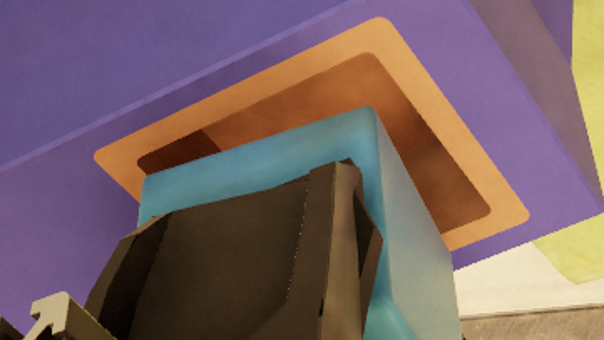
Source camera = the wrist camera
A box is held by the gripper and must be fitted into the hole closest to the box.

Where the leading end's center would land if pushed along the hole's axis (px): (300, 187)
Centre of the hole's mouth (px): (318, 186)
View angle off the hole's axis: 47°

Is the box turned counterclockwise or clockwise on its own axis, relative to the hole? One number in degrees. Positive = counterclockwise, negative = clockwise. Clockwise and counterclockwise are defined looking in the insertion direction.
-8

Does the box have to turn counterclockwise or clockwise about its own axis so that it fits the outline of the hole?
Counterclockwise
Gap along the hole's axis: 4.8 mm
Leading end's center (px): (301, 214)

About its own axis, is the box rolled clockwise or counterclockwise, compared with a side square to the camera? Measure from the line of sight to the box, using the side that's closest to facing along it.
Counterclockwise

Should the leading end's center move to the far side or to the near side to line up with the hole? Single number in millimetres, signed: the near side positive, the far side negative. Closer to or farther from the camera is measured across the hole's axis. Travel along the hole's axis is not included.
-0.1
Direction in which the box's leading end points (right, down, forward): [-0.04, -0.69, 0.72]
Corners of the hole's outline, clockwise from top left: (131, 159), (370, 49), (494, 212), (275, 301)
